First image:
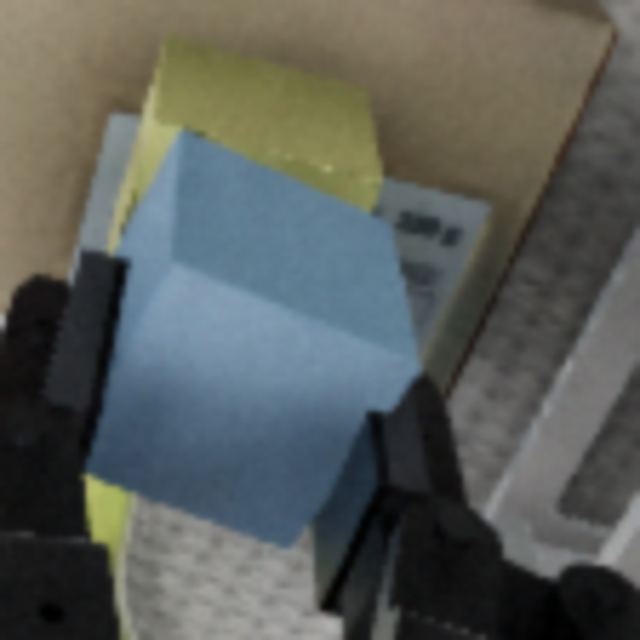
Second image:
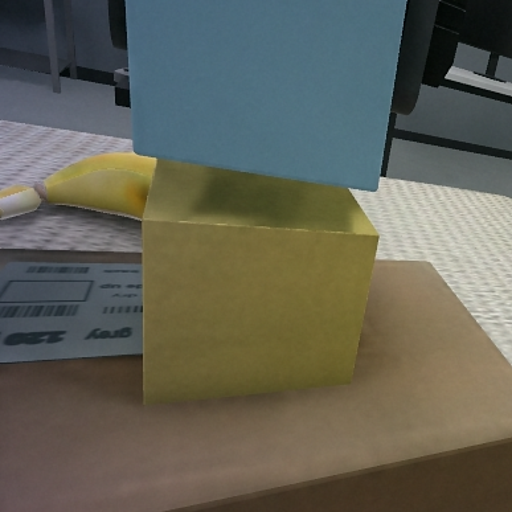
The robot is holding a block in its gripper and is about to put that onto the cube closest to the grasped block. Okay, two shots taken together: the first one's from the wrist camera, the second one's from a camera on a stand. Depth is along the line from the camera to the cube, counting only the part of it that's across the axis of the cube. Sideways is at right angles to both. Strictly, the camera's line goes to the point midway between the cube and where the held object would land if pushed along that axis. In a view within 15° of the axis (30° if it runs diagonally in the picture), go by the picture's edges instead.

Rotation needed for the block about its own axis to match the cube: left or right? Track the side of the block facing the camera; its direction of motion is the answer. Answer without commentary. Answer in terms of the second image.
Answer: right
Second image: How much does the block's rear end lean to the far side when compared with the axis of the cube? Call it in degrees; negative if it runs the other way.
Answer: 1
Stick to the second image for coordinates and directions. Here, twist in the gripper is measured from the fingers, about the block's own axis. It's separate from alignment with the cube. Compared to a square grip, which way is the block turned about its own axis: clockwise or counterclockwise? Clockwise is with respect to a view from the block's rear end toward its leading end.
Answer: clockwise
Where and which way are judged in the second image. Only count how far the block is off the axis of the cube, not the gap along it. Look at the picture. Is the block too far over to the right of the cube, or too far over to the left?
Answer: right
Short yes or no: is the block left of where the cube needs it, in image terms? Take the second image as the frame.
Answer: No
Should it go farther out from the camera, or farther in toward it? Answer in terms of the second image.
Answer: Farther out from the camera, 2 mm.
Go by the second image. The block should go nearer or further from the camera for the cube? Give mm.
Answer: Further, 2 mm.
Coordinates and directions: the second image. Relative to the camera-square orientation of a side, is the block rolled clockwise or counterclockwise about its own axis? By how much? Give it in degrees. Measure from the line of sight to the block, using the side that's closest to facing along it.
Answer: 3° clockwise
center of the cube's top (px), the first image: (235, 251)
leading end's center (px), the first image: (233, 267)
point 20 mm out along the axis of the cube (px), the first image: (235, 324)
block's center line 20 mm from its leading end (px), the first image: (234, 347)
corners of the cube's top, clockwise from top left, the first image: (152, 118), (385, 182), (309, 371), (93, 317)
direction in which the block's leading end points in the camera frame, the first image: [0.00, -0.52, 0.85]
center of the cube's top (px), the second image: (264, 190)
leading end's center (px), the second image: (274, 150)
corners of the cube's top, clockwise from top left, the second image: (155, 149), (340, 173), (381, 235), (140, 218)
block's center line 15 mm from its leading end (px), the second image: (280, 62)
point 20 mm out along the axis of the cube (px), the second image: (272, 81)
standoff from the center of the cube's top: 9 mm
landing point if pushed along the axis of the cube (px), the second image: (271, 195)
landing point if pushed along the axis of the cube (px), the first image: (233, 238)
